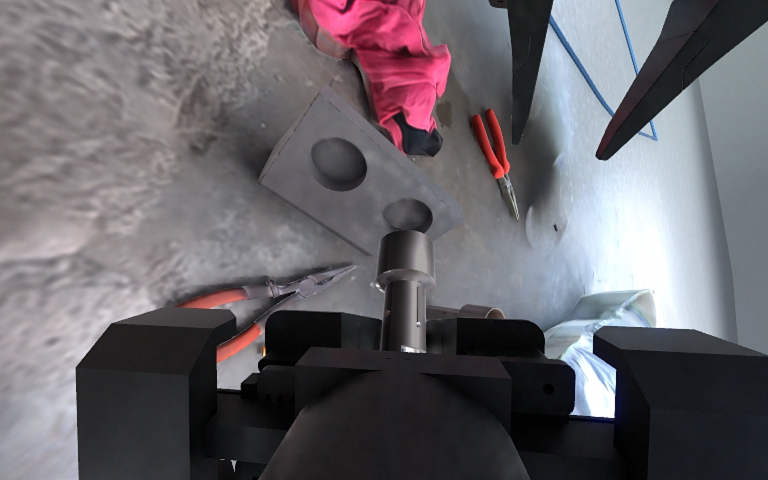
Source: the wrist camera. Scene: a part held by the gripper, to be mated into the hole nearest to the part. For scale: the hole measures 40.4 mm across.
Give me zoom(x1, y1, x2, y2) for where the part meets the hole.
zoom(290, 120, 550, 380)
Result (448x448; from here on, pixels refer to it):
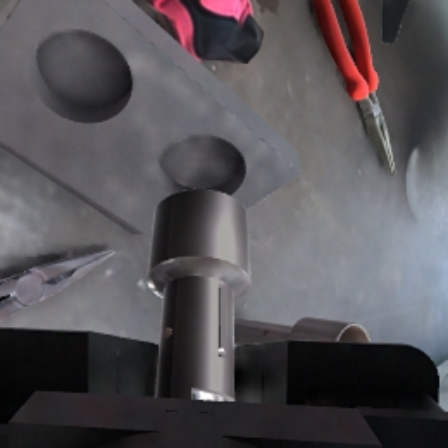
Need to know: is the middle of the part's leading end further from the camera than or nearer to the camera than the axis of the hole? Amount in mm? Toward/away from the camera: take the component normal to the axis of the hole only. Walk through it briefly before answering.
Leading end at (200, 218), hole at (200, 171)
Gap along the axis ≈ 25.4 mm
Pushed straight in, it lands at (201, 178)
Its miss has a component of 6.8 px further from the camera
Scale that way ≈ 1.69 px/mm
Offset = 6.8 / 1.69 = 4.0 mm
Answer: further, 4.0 mm
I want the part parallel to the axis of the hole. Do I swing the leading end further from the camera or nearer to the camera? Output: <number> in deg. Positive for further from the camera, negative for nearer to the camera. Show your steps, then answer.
Leading end at (200, 218)
50 mm back along its center line: (196, 332)
If it were straight, that would be at (197, 323)
The difference has a component of 10.6 px further from the camera
At about 1.55 px/mm, that's 10.6 / 1.55 = 6.8 mm
Its back end leans asin(6.8 / 50) = 8° that way, so its leading end points nearer to the camera
Answer: 8
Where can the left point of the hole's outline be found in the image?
(155, 170)
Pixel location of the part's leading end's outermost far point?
(199, 244)
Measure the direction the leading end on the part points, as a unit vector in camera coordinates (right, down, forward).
[0.07, -0.79, 0.61]
